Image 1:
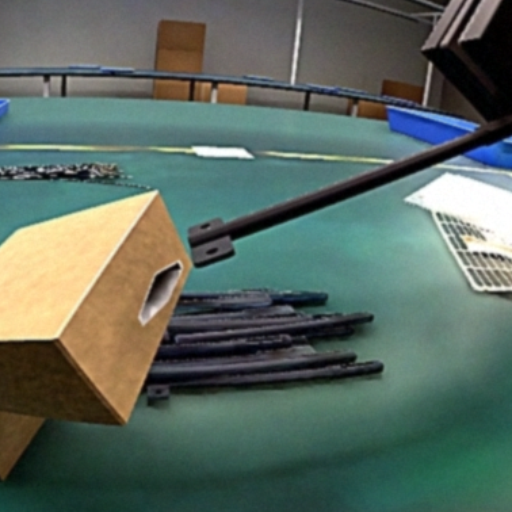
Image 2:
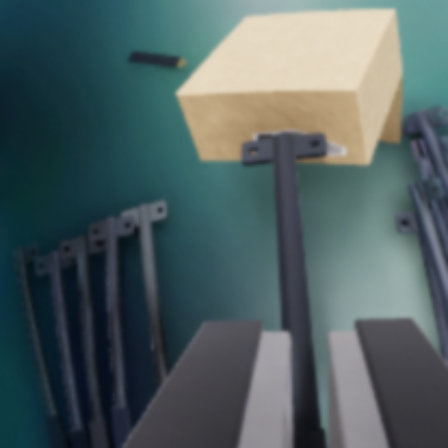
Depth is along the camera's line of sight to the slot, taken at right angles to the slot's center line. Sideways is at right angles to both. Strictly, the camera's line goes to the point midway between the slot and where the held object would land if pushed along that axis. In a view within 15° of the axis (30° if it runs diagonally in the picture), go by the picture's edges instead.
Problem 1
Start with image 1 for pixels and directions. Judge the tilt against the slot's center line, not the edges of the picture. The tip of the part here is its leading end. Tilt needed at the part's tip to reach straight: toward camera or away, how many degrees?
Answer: Away, 19.4°
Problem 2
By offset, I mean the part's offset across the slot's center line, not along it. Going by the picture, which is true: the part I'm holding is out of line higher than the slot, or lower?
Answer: higher
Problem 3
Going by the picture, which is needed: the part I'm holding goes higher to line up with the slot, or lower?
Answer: lower
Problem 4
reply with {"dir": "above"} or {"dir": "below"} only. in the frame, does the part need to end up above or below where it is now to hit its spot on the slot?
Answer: {"dir": "below"}
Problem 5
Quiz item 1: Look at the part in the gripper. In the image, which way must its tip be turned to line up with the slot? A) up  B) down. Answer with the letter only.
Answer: A
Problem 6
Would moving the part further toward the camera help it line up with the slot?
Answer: No
